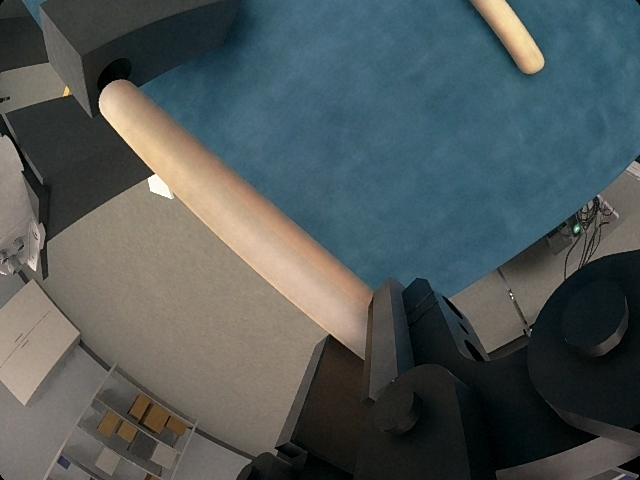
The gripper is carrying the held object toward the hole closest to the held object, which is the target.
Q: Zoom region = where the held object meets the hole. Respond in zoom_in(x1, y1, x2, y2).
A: zoom_in(50, 10, 230, 190)
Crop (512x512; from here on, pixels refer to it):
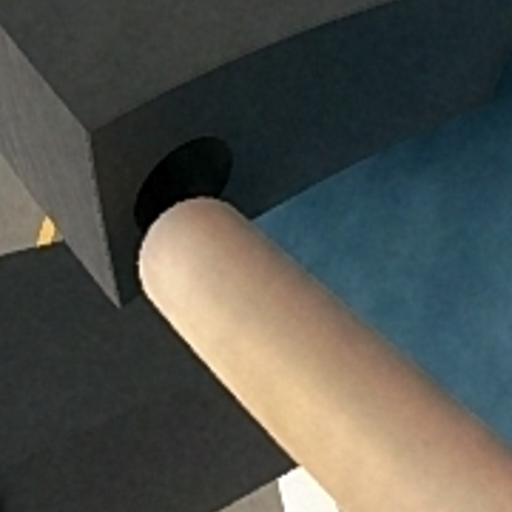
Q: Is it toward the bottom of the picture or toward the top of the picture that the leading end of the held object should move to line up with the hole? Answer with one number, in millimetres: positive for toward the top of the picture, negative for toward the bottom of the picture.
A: 4.8
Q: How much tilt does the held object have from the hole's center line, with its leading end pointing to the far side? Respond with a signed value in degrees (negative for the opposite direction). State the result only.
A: 16
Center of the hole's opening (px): (184, 188)
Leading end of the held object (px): (178, 240)
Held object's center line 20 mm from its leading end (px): (247, 311)
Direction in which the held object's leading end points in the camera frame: [-0.75, -0.66, 0.01]
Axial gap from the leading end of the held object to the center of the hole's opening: 5.9 mm
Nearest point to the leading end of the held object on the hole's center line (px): (206, 212)
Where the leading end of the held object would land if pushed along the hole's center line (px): (157, 215)
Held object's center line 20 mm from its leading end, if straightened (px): (264, 333)
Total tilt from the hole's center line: 16°
